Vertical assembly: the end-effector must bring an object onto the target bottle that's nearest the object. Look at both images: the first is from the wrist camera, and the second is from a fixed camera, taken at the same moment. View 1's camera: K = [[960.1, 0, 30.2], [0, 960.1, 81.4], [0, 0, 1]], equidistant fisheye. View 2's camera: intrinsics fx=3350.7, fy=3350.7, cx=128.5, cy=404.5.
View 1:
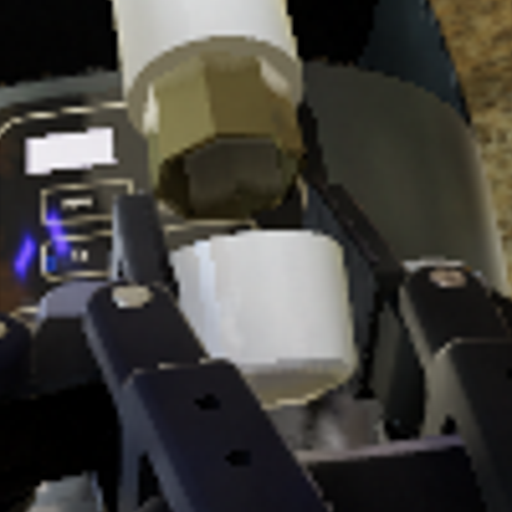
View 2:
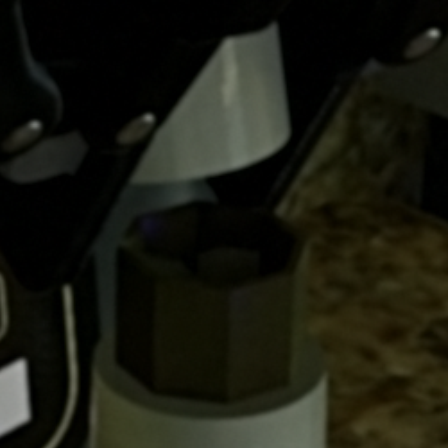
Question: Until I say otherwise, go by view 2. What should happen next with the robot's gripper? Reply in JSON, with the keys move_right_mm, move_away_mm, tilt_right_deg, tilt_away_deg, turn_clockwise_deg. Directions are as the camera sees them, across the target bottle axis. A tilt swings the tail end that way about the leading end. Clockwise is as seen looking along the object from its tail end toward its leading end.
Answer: {"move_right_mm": 5.8, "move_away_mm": -4.4, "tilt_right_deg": 8, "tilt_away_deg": -9, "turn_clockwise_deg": 0}
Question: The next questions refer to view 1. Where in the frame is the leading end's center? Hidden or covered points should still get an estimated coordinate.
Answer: (246, 267)
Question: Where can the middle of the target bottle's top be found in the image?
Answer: (230, 179)
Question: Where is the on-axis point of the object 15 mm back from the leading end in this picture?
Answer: (257, 358)
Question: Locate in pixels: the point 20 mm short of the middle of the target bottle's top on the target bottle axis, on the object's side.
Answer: (247, 287)
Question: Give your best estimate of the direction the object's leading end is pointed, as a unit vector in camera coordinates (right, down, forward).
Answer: [-0.03, -0.86, 0.51]
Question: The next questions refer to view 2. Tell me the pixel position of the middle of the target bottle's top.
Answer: (213, 244)
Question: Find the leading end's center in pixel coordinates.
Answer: (170, 143)
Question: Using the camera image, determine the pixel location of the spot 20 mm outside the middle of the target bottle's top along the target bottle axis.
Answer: (217, 104)
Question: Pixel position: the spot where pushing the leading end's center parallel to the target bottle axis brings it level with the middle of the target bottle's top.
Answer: (169, 227)
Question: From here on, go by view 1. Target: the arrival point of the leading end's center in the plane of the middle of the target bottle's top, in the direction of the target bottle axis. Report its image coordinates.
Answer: (236, 204)
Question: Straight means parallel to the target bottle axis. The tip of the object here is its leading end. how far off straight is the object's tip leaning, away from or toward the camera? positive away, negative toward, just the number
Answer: -11°
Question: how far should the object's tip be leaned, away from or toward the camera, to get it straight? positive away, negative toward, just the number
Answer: +11°
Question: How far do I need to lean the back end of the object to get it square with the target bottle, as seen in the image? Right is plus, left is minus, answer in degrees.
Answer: 2°
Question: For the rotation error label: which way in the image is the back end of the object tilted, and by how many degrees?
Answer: Left, 2°
